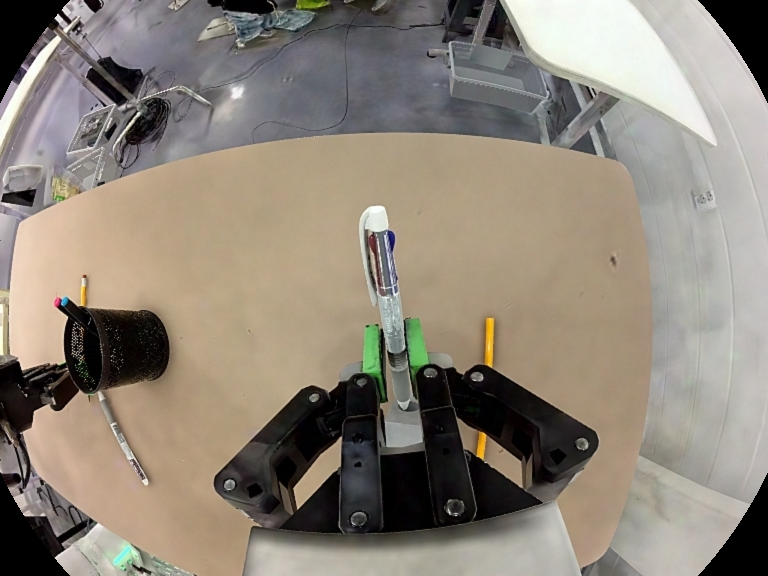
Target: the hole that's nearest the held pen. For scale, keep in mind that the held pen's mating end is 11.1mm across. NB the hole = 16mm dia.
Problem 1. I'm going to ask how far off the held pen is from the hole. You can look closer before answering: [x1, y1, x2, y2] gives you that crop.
[350, 340, 450, 440]
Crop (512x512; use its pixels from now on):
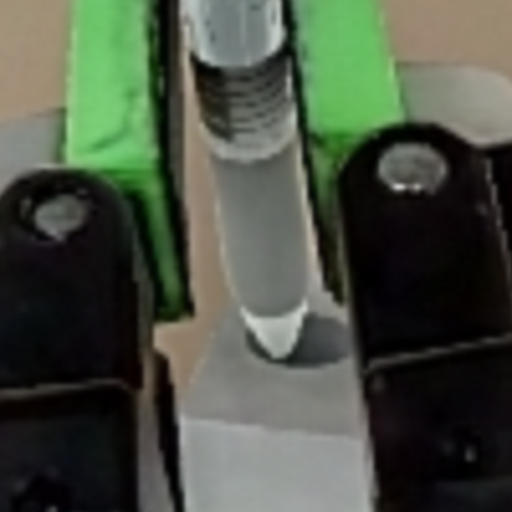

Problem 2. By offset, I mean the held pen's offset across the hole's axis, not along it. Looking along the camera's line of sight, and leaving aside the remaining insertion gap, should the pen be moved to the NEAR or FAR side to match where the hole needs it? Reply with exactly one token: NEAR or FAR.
FAR

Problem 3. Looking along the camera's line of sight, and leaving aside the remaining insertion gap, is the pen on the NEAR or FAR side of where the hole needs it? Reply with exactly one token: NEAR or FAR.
NEAR

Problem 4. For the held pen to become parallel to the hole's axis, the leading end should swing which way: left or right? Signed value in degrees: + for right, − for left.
-5

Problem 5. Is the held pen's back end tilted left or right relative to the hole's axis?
left

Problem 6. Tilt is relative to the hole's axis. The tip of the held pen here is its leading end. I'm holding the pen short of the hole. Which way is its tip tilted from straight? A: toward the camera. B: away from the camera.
B

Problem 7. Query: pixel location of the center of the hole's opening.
[301, 339]

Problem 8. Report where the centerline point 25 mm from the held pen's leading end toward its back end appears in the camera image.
[266, 249]

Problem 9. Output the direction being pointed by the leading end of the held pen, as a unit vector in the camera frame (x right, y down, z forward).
[0.12, 0.80, 0.59]

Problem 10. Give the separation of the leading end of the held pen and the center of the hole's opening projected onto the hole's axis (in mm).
2.4

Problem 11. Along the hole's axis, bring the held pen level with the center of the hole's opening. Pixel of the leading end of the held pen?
[279, 362]

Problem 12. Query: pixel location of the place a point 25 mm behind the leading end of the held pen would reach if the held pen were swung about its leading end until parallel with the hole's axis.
[286, 184]

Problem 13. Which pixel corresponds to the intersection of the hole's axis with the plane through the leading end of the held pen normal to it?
[301, 325]

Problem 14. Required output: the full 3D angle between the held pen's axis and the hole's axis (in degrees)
30
